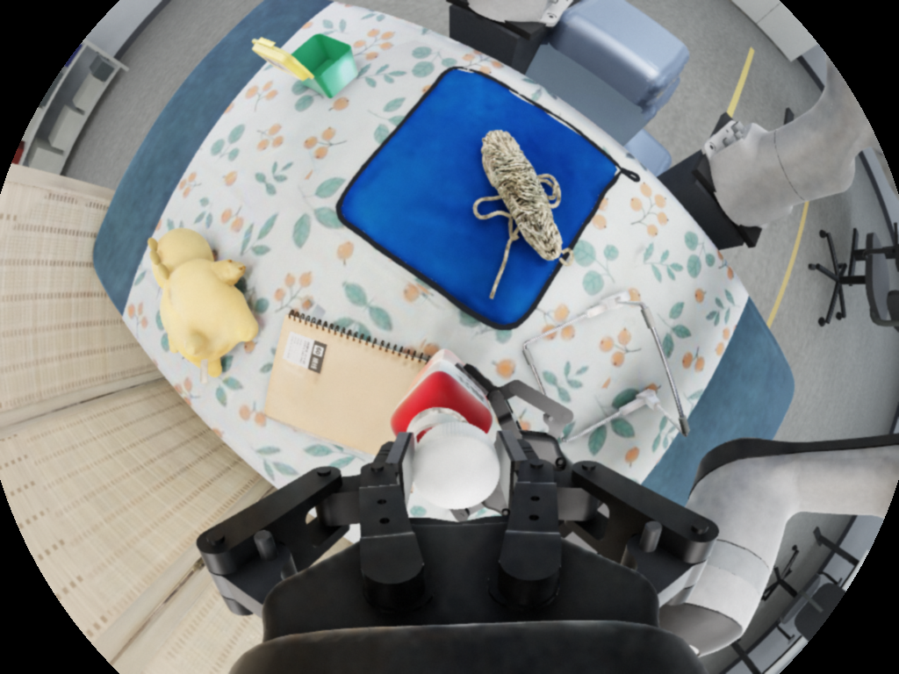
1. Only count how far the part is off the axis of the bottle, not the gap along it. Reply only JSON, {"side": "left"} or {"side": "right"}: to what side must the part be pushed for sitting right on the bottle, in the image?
{"side": "left"}

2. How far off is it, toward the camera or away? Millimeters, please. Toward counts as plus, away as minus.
+4 mm

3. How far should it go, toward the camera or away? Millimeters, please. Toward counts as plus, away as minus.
-4 mm

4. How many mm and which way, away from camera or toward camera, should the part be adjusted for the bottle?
4 mm away from the camera.
